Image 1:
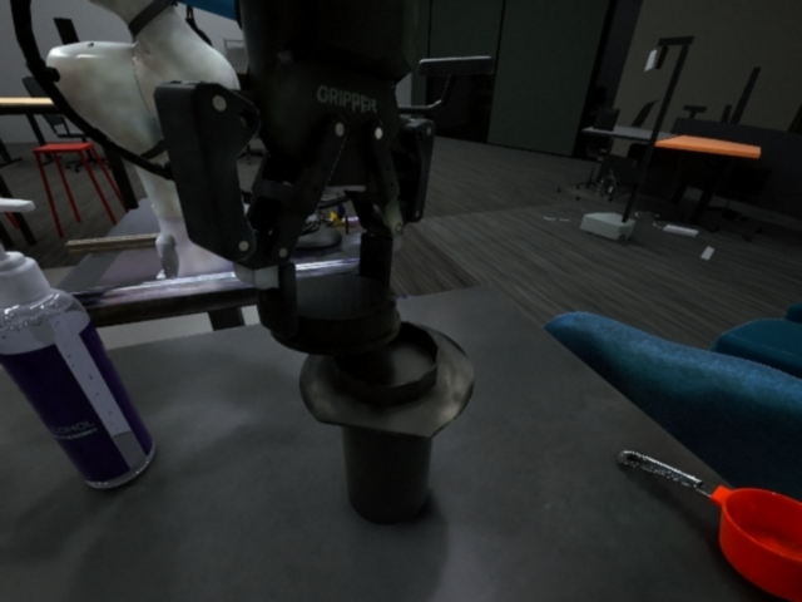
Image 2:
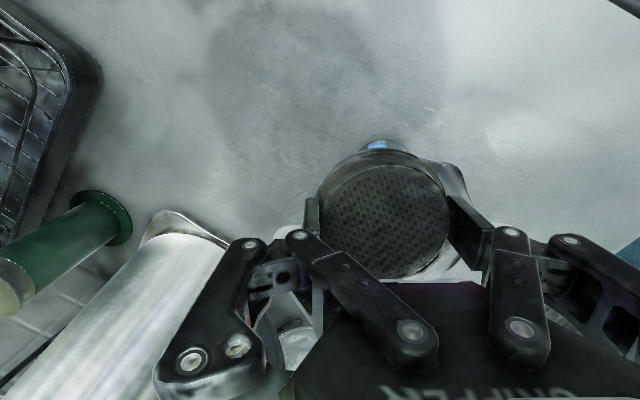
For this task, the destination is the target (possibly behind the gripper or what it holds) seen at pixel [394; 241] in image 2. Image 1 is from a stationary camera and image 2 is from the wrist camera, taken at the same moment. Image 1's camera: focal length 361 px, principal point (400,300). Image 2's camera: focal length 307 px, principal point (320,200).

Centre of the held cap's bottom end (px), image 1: (336,322)
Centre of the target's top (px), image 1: (387,348)
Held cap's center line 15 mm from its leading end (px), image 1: (336,299)
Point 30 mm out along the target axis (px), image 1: (387,305)
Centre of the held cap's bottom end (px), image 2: (377,212)
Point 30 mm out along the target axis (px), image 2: (399,271)
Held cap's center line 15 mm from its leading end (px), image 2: (383,224)
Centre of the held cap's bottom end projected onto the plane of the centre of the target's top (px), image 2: (376,201)
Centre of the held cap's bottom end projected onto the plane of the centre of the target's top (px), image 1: (338,341)

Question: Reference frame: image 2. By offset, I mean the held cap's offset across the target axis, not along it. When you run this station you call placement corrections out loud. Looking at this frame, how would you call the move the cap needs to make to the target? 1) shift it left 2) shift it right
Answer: 2

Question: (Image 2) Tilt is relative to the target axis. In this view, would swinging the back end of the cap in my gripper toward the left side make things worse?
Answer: No

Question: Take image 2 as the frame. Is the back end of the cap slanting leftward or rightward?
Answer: It slants rightward.

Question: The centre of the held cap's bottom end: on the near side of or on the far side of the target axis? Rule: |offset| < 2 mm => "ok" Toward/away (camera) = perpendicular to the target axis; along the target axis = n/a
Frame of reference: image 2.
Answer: Near side

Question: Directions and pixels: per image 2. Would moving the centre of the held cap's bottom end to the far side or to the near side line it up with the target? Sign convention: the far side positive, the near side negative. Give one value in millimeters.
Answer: 29.4

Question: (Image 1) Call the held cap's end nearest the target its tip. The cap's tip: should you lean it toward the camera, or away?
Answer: away

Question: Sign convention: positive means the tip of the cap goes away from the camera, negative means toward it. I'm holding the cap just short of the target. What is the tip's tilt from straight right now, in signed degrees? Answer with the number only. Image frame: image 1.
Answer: -7

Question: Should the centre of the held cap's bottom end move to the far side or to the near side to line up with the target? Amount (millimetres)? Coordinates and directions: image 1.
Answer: Near side, 9.7 mm

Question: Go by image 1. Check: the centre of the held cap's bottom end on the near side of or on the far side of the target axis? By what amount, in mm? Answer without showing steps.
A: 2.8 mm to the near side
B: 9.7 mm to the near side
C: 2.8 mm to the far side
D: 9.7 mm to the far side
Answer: D
